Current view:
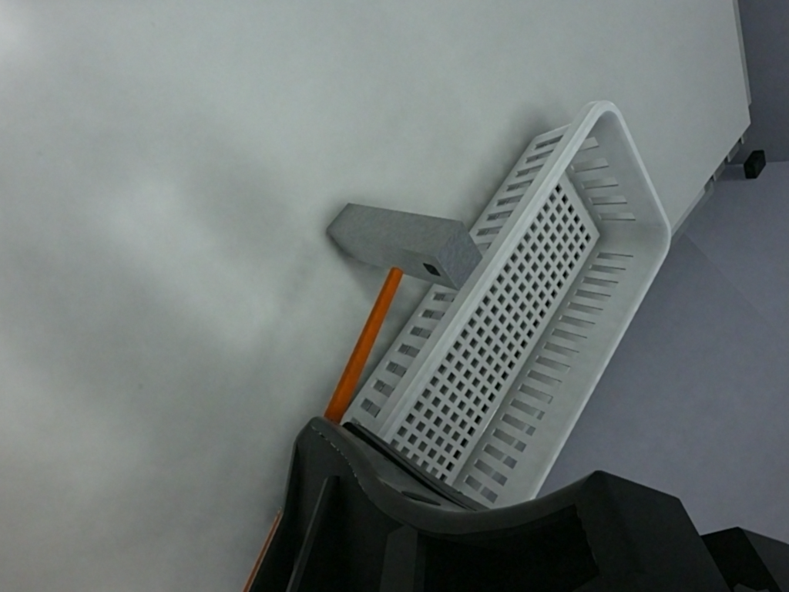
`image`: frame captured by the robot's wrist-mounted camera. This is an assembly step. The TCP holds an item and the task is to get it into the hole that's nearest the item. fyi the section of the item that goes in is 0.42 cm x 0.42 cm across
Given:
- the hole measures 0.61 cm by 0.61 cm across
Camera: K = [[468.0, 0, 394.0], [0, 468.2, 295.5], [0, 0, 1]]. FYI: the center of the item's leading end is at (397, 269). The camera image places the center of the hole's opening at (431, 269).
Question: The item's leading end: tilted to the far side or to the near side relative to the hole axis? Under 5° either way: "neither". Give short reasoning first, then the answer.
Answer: If it were straight, the item would be seen about 72° from end-on
It's seen about 79° from end-on
Its tail end leans 79 - 72 = 7° to the far side, so its leading end points to the near side
So: Near side

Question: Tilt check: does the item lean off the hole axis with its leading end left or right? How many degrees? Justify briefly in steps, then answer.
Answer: Leading end at (397, 269)
30 mm back along its center line: (362, 350)
If it were straight, that would be at (344, 338)
The difference has a component of 21.5 px right
At about 3.03 px/mm, that's 21.5 / 3.03 = 7.1 mm
Its tail end leans asin(7.1 / 30) = 14° that way, so its leading end points left
So: 14° left

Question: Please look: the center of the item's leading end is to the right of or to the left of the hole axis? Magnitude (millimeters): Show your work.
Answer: Leading end at (397, 269), hole at (431, 269)
Gap along the axis ≈ 6.1 mm
Pushed straight in, it lands at (408, 255)
Its miss has a component of 27.0 px left
Scale that way ≈ 2.92 px/mm
Offset = 27.0 / 2.92 = 9.2 mm
So: 9.2 mm left

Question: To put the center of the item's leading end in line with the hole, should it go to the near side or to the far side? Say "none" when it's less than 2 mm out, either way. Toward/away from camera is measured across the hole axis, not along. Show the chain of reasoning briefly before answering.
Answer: Leading end at (397, 269), hole at (431, 269)
Gap along the axis ≈ 6.1 mm
Pushed straight in, it lands at (408, 255)
Its miss has a component of 3.4 px to the far side
Scale that way ≈ 1.03 px/mm
Offset = 3.4 / 1.03 = 3.3 mm
So: Near side
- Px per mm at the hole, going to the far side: 1.1
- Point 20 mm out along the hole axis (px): (397, 315)
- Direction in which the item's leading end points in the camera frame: [0.40, -0.91, 0.13]
